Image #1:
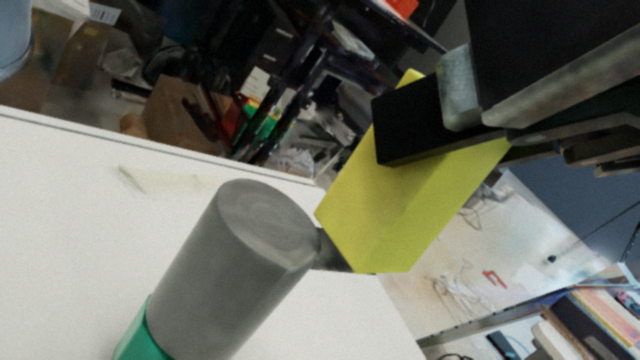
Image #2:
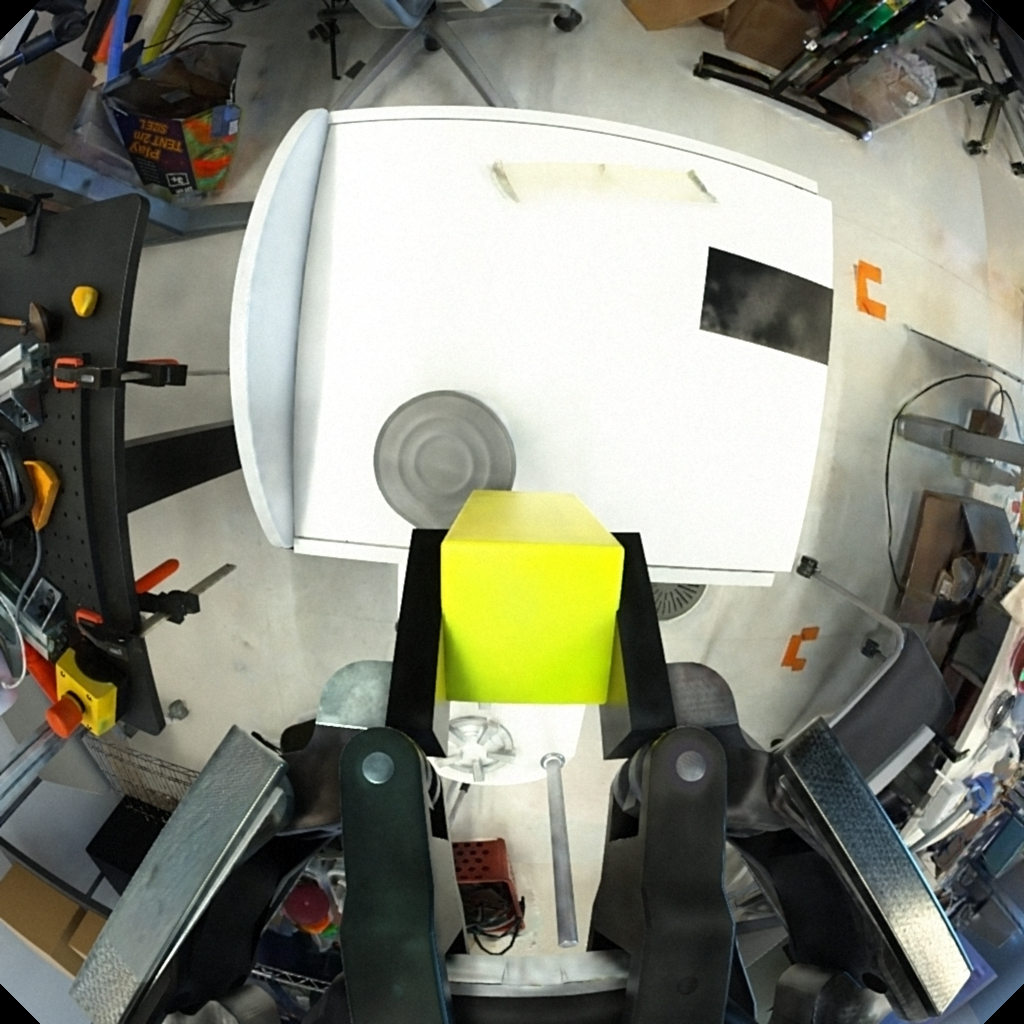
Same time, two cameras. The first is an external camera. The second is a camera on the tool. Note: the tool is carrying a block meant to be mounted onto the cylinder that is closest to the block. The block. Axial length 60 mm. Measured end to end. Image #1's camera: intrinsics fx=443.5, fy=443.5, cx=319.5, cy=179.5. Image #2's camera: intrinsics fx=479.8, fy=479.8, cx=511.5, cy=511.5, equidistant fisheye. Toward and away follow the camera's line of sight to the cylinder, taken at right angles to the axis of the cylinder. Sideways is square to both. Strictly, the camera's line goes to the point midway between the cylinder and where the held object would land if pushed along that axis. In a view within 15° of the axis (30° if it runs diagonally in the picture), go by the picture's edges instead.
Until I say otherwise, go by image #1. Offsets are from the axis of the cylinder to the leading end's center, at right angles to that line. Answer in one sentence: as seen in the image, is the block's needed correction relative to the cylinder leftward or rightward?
Its needed correction is leftward.
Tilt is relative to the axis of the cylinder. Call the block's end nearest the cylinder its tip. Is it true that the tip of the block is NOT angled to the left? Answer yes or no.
yes
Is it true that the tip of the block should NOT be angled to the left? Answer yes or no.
no
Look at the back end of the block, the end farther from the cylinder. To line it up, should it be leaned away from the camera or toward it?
Toward it
